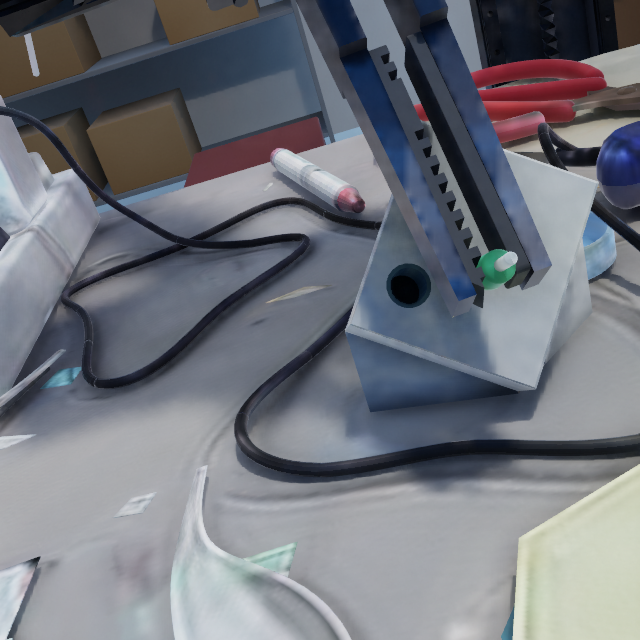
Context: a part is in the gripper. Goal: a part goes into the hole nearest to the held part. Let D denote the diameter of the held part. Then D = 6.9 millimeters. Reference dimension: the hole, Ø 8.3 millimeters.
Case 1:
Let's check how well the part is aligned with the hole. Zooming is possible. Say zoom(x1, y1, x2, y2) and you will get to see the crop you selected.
zoom(360, 180, 600, 420)
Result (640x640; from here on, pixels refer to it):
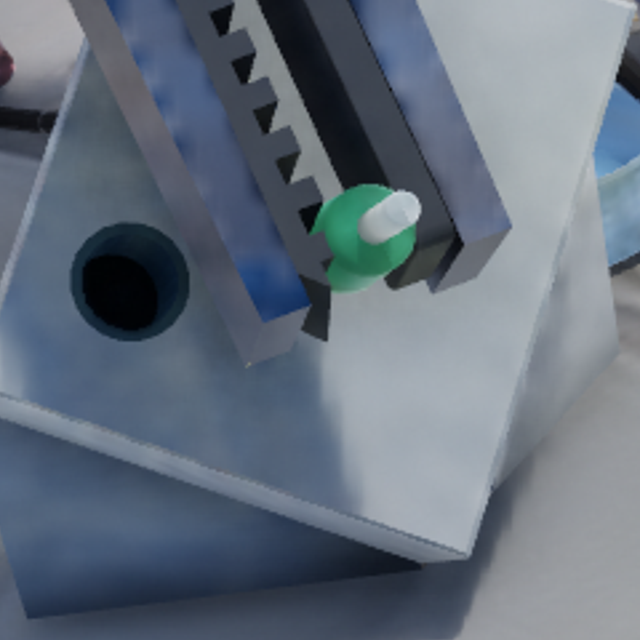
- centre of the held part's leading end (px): [340, 248]
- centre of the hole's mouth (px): [130, 281]
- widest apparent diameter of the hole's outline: 98 px
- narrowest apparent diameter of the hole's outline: 94 px
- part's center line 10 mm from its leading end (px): [376, 225]
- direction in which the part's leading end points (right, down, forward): [-0.03, 0.10, 0.99]
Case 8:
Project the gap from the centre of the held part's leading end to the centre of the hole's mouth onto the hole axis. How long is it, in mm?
Hard to tell from nearly end-on: roughly 17 to 36 mm. A look from the side would settle it.
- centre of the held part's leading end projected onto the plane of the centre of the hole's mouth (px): [261, 303]
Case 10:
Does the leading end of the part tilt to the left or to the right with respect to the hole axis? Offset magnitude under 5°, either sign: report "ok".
ok
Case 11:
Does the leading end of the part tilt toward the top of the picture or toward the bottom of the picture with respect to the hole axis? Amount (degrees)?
1° up
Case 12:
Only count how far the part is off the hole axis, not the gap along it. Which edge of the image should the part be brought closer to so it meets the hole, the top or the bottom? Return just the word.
top
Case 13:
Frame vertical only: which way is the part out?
Toward the bottom
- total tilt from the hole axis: 2°
